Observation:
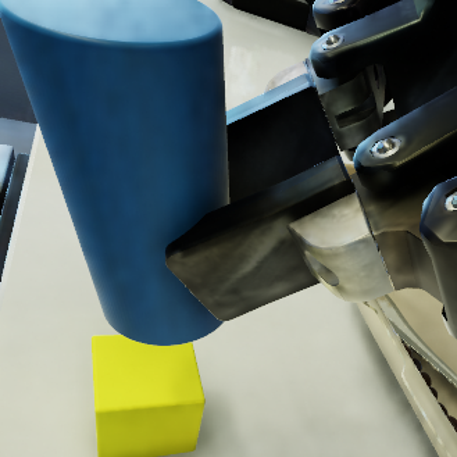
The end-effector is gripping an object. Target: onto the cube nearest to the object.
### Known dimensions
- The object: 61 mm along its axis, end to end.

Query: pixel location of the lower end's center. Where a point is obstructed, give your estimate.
(170,301)

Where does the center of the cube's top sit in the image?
(148,367)

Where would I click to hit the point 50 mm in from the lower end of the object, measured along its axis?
(132,82)

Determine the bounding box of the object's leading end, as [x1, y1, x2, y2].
[102, 262, 232, 347]

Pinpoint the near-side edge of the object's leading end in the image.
(168,347)

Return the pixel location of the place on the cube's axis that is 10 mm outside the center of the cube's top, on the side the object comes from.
(149,343)

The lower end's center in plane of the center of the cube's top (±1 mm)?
No

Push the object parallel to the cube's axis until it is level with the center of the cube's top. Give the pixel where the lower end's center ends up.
(163,375)

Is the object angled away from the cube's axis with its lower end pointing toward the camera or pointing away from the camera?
Away

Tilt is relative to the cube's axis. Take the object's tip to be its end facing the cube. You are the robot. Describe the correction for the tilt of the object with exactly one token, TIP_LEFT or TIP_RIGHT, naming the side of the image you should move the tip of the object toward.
TIP_LEFT

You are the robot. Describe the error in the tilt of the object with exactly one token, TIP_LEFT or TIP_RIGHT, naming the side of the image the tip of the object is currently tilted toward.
TIP_RIGHT

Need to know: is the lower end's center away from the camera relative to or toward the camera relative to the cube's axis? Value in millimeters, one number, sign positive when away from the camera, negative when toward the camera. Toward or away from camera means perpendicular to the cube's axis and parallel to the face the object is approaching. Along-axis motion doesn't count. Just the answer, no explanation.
-3.0
